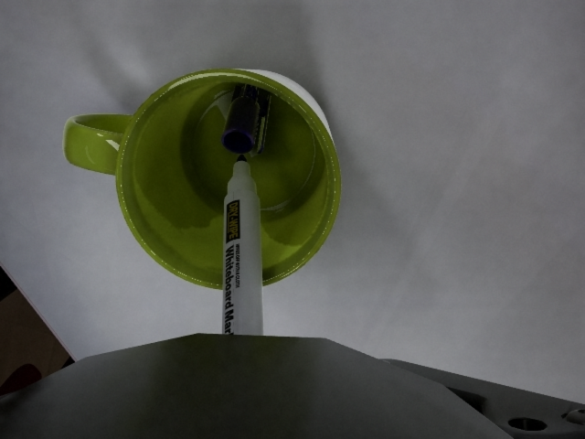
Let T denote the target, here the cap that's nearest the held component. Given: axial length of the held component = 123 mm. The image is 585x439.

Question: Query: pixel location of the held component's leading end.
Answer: [241, 155]

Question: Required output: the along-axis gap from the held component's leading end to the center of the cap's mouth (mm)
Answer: 8 mm

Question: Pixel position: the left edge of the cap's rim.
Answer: [223, 138]

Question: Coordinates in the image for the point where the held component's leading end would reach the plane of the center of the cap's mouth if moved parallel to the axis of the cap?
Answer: [244, 142]

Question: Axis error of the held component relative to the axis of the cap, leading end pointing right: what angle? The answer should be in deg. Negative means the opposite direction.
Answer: -9

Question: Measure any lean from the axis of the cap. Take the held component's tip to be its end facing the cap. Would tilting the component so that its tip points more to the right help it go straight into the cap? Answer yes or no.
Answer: yes

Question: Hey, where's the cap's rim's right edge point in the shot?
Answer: [251, 145]

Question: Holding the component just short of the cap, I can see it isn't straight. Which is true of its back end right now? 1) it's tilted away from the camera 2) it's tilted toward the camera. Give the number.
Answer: 2

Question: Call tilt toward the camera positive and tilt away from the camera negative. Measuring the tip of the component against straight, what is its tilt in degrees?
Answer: -4°

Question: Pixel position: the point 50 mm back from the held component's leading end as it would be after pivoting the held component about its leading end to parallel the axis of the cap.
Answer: [221, 243]

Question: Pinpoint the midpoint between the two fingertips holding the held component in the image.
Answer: [243, 373]

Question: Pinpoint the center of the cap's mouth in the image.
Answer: [237, 142]

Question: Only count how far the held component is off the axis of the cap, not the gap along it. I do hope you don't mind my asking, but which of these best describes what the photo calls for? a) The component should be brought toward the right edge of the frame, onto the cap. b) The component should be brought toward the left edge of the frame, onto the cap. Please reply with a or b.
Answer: b

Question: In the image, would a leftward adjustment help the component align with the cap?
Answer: Yes

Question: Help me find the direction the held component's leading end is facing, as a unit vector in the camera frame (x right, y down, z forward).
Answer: [-0.07, -0.77, 0.64]
